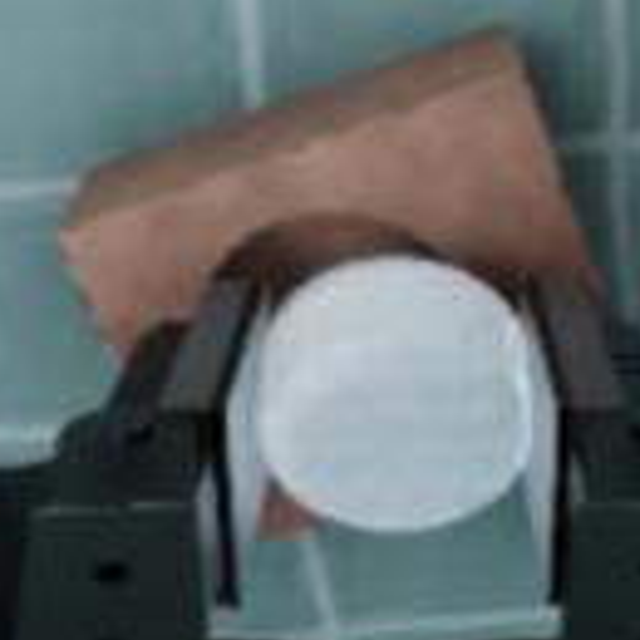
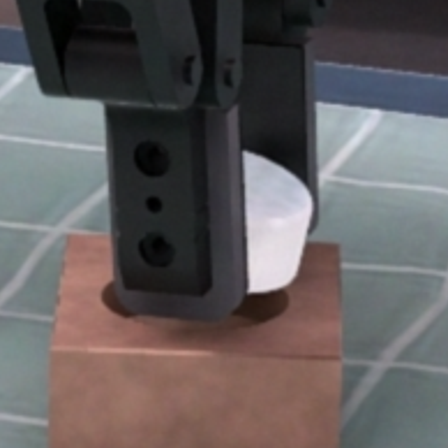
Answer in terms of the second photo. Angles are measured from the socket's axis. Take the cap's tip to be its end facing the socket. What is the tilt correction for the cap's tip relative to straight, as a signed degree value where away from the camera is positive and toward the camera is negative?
-6°
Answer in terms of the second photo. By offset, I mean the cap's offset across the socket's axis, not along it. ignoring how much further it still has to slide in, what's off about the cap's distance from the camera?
it's too far
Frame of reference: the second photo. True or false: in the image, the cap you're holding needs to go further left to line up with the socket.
True
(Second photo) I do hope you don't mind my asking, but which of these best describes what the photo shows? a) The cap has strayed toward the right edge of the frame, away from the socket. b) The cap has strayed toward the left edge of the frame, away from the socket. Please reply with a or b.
a
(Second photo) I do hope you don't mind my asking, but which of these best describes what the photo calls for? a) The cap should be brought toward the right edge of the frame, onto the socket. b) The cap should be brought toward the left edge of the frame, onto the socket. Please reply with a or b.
b
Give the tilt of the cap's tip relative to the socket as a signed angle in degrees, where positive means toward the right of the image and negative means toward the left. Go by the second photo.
-12°
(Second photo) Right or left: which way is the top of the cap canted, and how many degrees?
Right, 12 degrees
